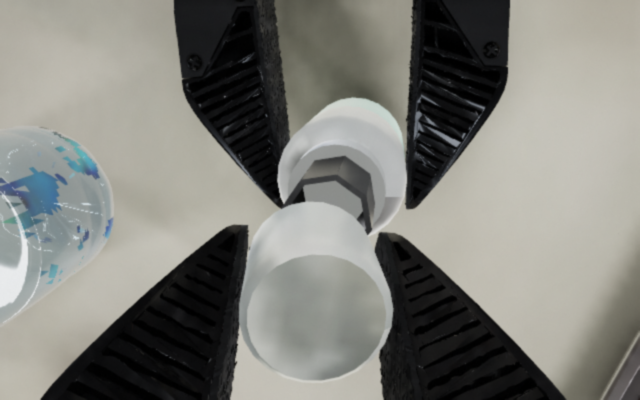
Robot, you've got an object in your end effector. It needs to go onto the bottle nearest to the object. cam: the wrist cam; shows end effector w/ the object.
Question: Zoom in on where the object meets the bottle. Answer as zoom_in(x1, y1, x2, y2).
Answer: zoom_in(170, 100, 420, 350)
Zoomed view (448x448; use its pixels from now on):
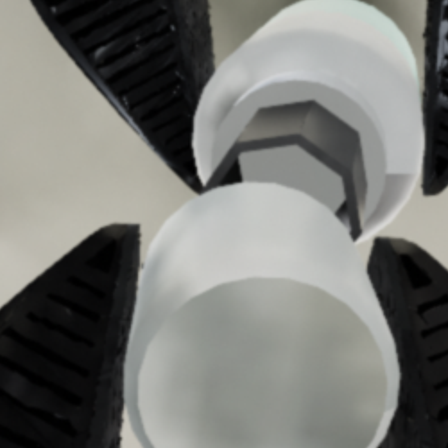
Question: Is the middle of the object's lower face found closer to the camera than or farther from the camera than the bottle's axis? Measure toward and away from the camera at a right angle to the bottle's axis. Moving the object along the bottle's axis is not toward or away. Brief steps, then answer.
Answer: Leading end at [252, 289], bottle at [279, 212]
Gap along the axis ≈ 12.5 mm
Pushed straight on, it lands at [265, 255]
Its miss has a component of 45.4 px farther from the camera
Scale that way ≈ 7.2 px/mm
Offset = 45.4 / 7.2 = 6.3 mm
So: farther
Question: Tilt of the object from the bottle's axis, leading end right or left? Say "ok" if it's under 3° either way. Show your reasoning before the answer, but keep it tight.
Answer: Leading end at [252, 289]
20 mm back along its center line: [260, 363]
If it were straight, that would be at [226, 359]
The difference has a component of 33.2 px right
At about 9.8 px/mm, that's 33.2 / 9.8 = 3.4 mm
Its back end leans asin(3.4 / 20) = 10° that way, so its leading end points left
So: left
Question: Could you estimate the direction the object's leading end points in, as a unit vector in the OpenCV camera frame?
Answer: [-0.05, -0.28, 0.96]
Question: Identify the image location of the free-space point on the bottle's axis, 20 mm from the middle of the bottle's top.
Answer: [260, 263]
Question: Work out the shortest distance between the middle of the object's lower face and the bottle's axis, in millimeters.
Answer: 6.3 mm
